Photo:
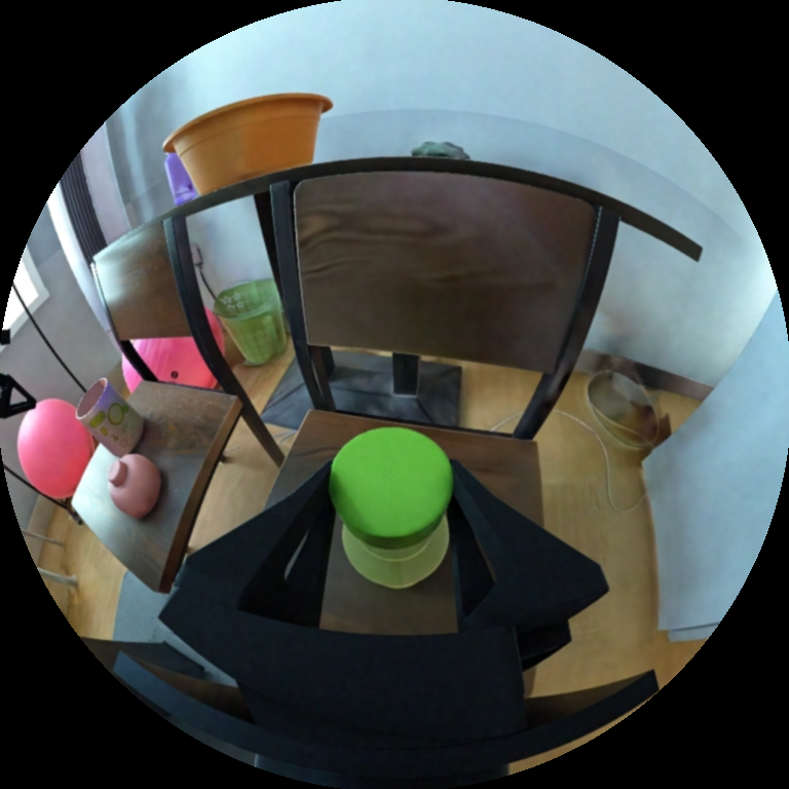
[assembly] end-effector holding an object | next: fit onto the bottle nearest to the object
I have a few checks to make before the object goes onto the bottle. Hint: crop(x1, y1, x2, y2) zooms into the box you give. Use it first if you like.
crop(310, 430, 500, 620)
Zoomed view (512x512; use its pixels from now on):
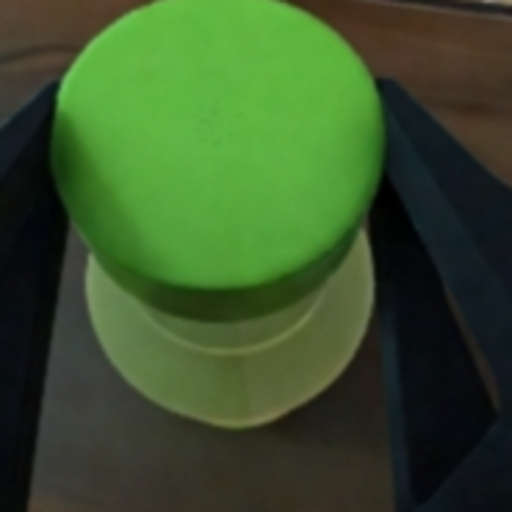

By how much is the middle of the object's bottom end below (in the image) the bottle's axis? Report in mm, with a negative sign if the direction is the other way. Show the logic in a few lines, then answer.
Bottom at (220, 182), bottle at (226, 244)
Gap along the axis ≈ 24.2 mm
Pushed straight on, it lands at (224, 221)
Its miss has a component of 22.8 px up in the image
Scale that way ≈ 4.88 px/mm
Offset = 22.8 / 4.88 = 4.7 mm
Final answer: -4.7

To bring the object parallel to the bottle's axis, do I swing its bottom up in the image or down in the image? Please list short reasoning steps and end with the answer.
Bottom at (220, 182)
20 mm back along its center line: (216, 129)
If it were straight, that would be at (215, 138)
The difference has a component of 9.0 px up in the image
At about 6.48 px/mm, that's 9.0 / 6.48 = 1.4 mm
Its top leans asin(1.4 / 20) = 4° that way, so its bottom points down in the image
Final answer: up
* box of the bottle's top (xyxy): [119, 146, 334, 349]
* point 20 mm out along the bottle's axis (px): (223, 216)
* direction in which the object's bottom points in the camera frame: [0.02, 0.70, 0.72]
